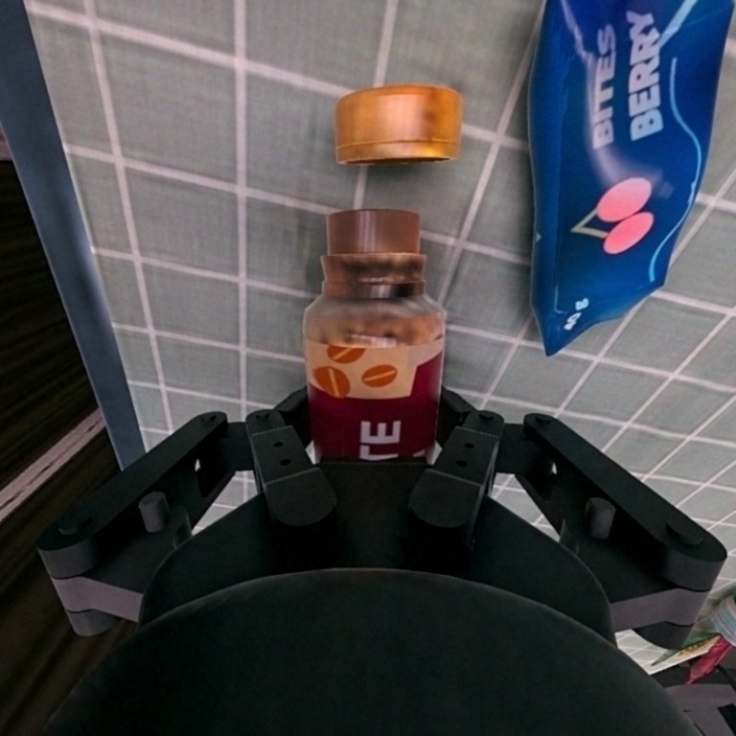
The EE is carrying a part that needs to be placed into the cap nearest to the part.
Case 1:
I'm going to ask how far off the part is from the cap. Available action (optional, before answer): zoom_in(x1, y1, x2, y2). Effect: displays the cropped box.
zoom_in(200, 70, 620, 490)
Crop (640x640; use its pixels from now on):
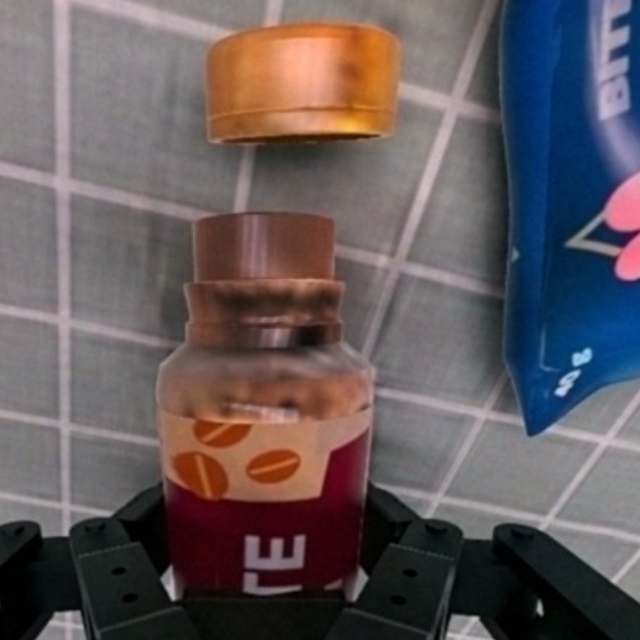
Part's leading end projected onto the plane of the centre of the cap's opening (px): (262, 140)

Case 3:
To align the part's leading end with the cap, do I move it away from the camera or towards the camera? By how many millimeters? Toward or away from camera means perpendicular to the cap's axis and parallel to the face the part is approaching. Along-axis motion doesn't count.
Unclear from this view: probably between 19 mm towards and 1 mm away. I'd look again from closer, or from another side.
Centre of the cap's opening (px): (299, 139)
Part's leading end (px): (263, 223)
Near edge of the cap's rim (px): (303, 134)
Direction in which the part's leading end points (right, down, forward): [-0.01, -0.95, -0.33]
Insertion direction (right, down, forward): [-0.03, -0.85, -0.53]

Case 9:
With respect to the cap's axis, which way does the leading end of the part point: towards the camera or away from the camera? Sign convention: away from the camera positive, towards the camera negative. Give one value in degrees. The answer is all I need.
13.0

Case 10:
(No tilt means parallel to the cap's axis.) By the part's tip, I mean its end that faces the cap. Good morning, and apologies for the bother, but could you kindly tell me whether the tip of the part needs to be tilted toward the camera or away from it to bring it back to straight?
Toward
